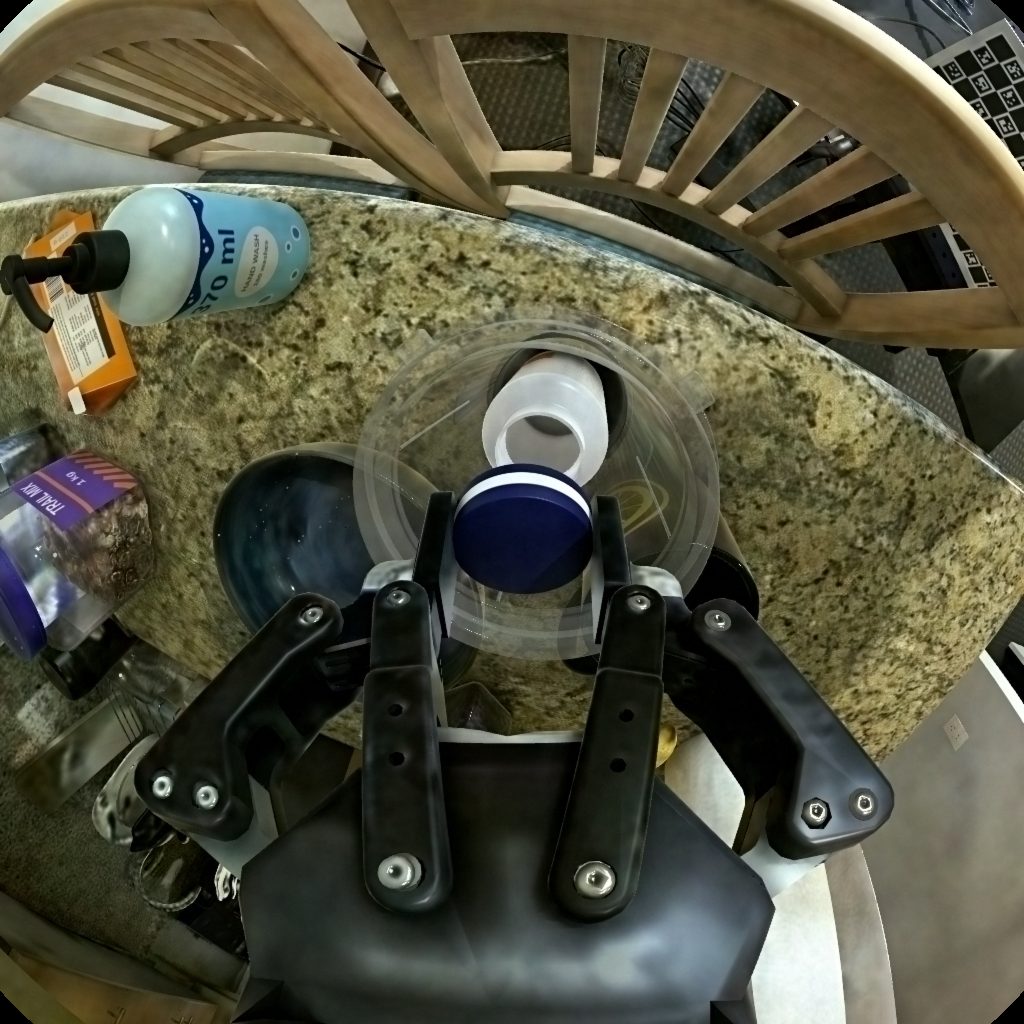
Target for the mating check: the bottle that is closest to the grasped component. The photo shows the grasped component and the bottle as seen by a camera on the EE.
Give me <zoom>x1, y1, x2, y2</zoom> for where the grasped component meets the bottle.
<zoom>370, 390, 630, 650</zoom>
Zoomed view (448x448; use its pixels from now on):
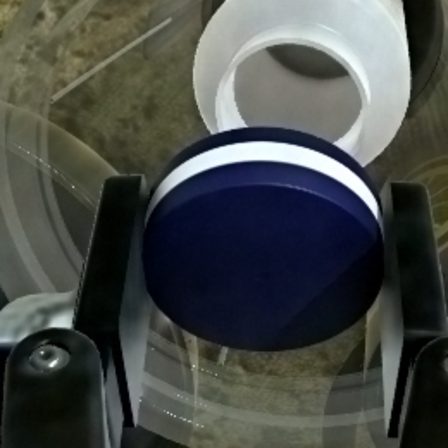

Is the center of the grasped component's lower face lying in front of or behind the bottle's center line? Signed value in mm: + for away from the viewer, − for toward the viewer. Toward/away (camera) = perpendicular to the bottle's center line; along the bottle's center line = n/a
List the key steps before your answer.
Leading end at x=264, y=220, bottle at x=291, y=112
Gap along the axis ≈ 34.4 mm
Pushed straight on, it lands at x=286, y=146
Its miss has a component of 33.2 px away from the viewer
Scale that way ≈ 4.52 px/mm
Offset = 33.2 / 4.52 = 7.3 mm
=> 7.3

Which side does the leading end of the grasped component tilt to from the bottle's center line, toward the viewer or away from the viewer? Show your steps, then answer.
Leading end at x=264, y=220
10 mm back along its center line: x=262, y=262
If it were straight, that would be at x=256, y=248
The difference has a component of 12.7 px away from the viewer
At about 5.38 px/mm, that's 12.7 / 5.38 = 2.4 mm
Its tail end leans asin(2.4 / 10) = 14° that way, so its leading end points toward the viewer
=> Toward

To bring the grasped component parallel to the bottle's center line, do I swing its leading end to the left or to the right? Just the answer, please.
Right
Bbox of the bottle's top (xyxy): [215, 36, 369, 183]
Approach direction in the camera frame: [0.15, -0.44, 0.89]
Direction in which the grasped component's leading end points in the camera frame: [0.05, -0.67, 0.74]
